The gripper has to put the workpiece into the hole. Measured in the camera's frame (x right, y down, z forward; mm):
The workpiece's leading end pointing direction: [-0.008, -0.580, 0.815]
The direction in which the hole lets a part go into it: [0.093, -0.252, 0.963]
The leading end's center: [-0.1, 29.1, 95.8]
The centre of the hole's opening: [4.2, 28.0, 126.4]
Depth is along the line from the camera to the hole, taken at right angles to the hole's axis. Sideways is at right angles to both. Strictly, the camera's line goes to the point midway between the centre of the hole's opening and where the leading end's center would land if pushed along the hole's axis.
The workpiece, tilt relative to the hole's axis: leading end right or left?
left

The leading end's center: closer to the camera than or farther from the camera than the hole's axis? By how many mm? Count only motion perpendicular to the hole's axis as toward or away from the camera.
6 mm closer

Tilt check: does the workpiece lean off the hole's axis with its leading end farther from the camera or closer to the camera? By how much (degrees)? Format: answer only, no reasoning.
20° closer

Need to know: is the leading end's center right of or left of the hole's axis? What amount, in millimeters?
2 mm left
